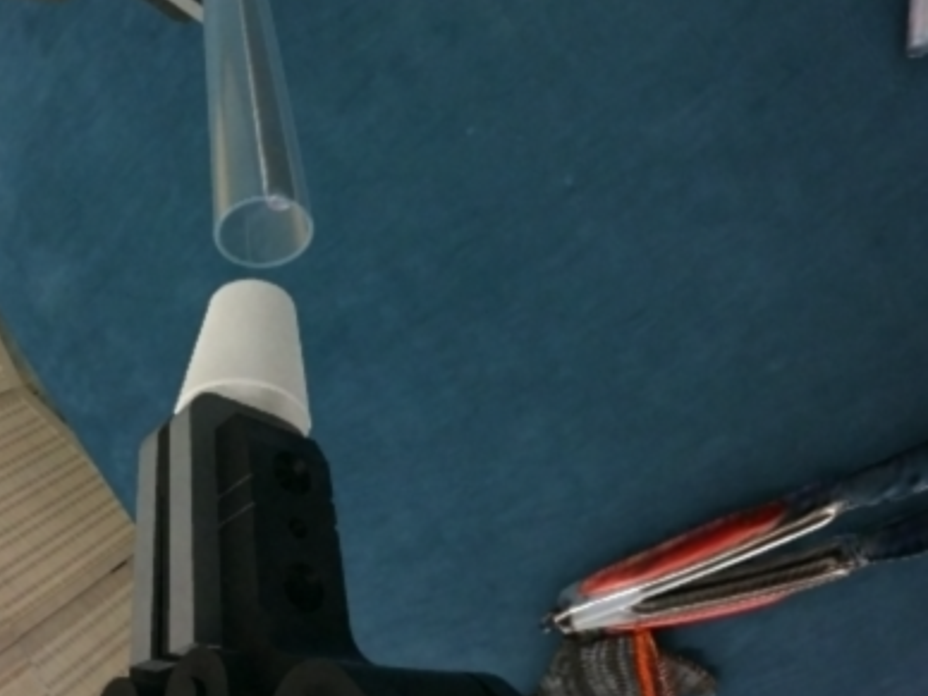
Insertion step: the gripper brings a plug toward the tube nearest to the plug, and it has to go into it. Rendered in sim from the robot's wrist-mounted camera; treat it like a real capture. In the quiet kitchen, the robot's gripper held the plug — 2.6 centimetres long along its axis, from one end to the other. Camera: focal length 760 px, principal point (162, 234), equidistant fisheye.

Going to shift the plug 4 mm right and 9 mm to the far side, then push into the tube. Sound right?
Not yet. Swing the plug's back end 6 degrees right and 6 degrees to the far side, pivoting on its leading end. Then make that move, and guide it straight in.
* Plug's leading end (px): (252, 308)
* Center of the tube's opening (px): (264, 234)
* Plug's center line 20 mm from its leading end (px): (244, 396)
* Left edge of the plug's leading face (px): (209, 309)
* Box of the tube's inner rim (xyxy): [220, 201, 308, 265]
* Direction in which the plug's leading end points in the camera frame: [0.15, -0.62, 0.77]
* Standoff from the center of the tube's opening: 27 mm
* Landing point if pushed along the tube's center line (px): (243, 204)
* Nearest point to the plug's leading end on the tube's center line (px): (274, 338)
